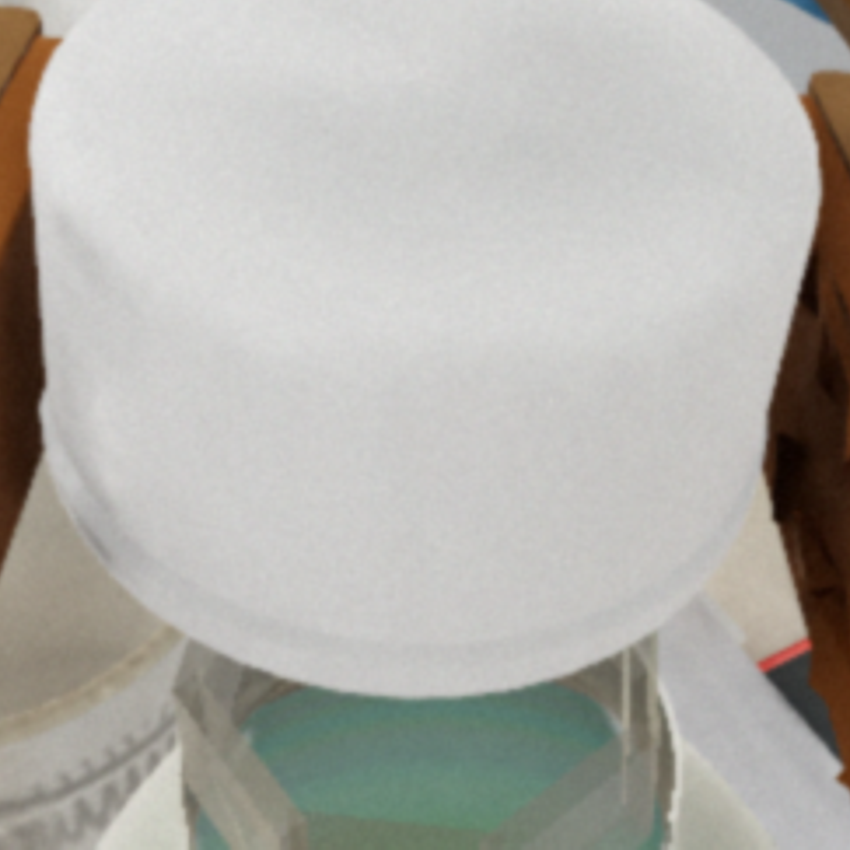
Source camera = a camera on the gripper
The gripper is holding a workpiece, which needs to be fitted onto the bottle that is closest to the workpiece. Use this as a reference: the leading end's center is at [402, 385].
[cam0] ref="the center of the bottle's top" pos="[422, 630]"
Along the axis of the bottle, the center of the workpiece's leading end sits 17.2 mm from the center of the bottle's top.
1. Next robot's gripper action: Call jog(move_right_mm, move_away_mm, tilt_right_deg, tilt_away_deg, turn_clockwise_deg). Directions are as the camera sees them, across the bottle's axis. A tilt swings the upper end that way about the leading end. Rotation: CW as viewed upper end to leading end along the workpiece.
jog(0.5, 1.5, -5, 5, 0)
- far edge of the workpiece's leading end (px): [398, 175]
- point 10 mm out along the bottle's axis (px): [417, 483]
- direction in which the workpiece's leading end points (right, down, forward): [-0.07, 0.83, 0.55]
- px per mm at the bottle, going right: 19.8
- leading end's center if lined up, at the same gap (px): [413, 362]
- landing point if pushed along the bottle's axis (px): [412, 656]
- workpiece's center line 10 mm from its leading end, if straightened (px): [395, 192]
